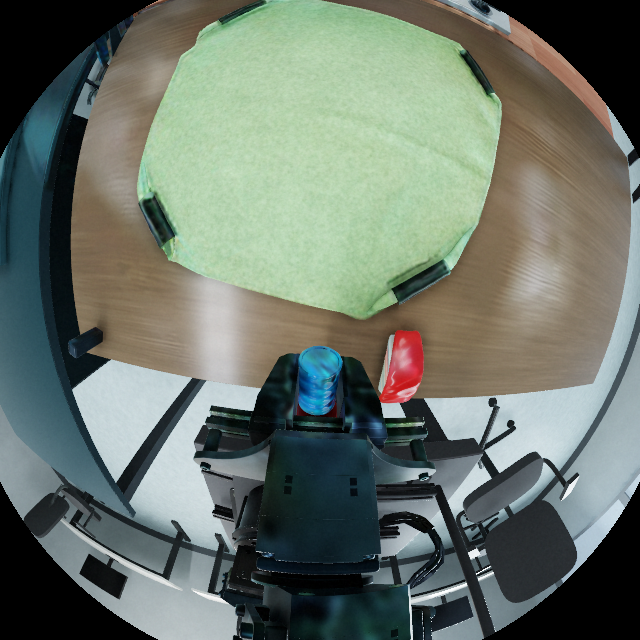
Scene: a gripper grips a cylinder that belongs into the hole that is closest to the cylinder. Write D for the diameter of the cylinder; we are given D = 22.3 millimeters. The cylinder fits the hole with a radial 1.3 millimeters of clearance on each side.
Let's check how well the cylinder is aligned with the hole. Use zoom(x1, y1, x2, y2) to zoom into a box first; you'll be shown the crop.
zoom(270, 340, 400, 470)
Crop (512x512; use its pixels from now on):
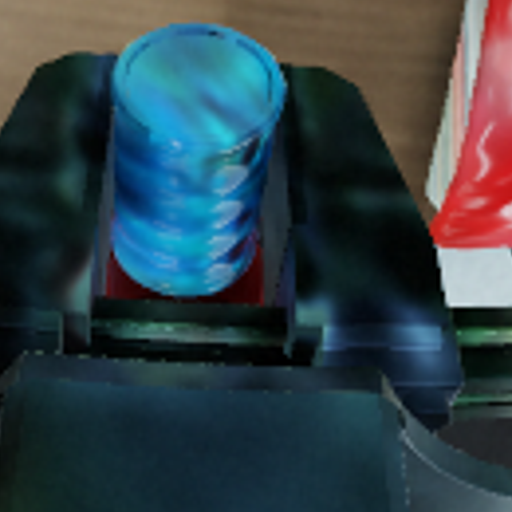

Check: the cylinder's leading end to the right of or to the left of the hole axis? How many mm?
2 mm left

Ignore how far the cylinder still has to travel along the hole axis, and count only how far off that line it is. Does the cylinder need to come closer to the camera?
Yes.

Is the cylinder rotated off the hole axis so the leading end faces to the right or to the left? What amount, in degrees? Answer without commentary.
0.4° right

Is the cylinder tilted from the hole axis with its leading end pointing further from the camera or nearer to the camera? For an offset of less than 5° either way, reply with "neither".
neither
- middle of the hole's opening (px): x=192, y=279
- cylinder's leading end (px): x=184, y=237
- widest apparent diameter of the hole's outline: 167 px
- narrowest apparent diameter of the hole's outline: 135 px
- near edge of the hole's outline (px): x=184, y=350
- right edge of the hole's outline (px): x=275, y=288
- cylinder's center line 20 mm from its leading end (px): x=191, y=155
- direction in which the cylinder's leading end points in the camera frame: [-0.06, 0.81, 0.59]
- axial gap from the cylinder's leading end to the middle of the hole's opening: 1 mm
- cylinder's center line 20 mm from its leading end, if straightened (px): x=193, y=153
